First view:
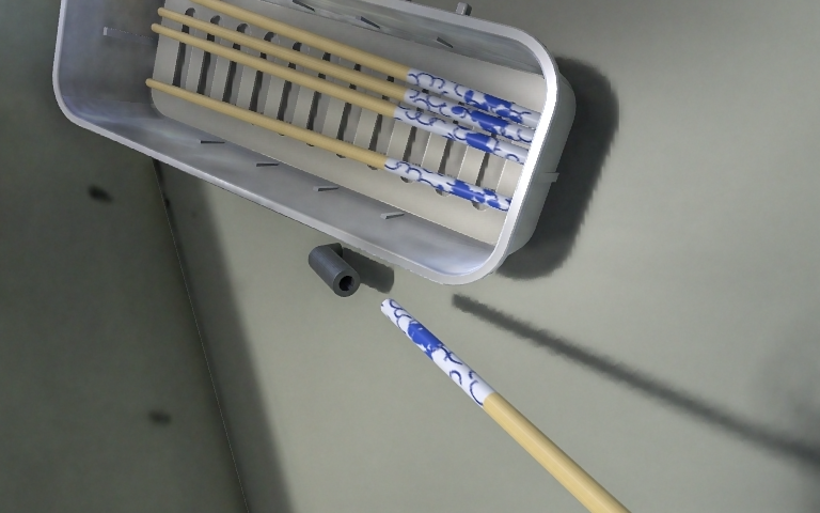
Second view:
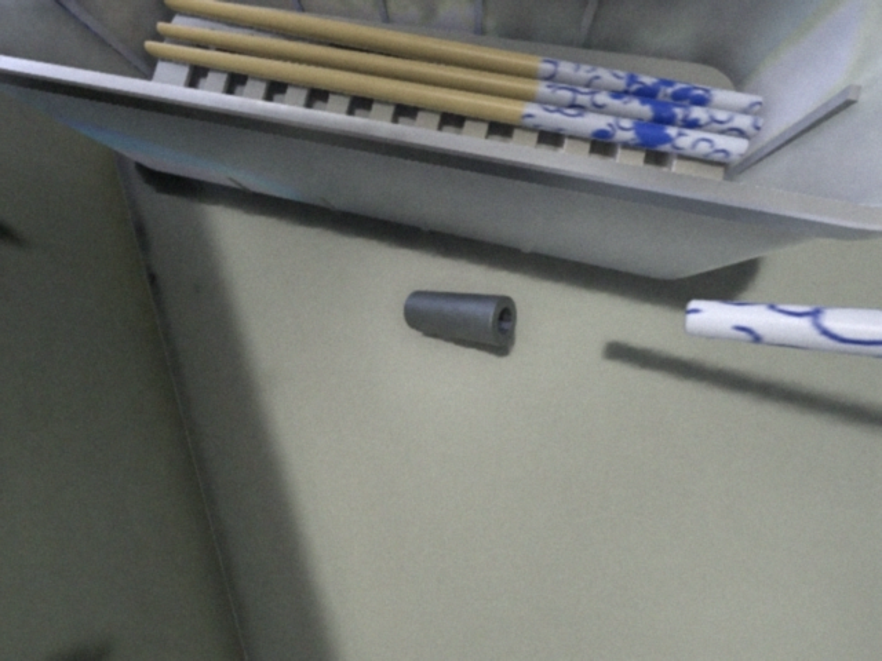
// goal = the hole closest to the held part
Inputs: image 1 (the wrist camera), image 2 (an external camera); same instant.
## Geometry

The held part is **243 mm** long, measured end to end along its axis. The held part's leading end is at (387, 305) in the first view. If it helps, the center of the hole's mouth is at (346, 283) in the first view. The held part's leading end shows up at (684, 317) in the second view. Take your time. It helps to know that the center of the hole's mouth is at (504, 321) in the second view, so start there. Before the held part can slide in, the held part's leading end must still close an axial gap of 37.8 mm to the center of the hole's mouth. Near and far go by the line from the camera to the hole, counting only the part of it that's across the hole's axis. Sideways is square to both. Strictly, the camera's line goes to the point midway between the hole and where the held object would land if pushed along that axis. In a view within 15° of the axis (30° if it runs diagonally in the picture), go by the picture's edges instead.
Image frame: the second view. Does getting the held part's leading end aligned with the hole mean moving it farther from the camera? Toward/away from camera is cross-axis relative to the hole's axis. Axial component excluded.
No
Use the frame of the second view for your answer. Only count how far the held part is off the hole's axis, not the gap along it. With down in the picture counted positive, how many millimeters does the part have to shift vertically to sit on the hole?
5.1 mm
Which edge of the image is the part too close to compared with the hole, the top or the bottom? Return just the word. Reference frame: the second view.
top
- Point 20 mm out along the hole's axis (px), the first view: (363, 300)
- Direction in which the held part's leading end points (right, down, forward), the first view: [-0.47, -0.34, 0.81]
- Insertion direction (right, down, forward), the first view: [-0.47, -0.34, 0.82]
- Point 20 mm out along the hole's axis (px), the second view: (581, 330)
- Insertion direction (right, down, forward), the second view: [-0.75, -0.13, 0.65]
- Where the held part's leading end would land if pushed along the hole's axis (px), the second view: (511, 303)
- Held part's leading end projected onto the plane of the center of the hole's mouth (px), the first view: (352, 272)
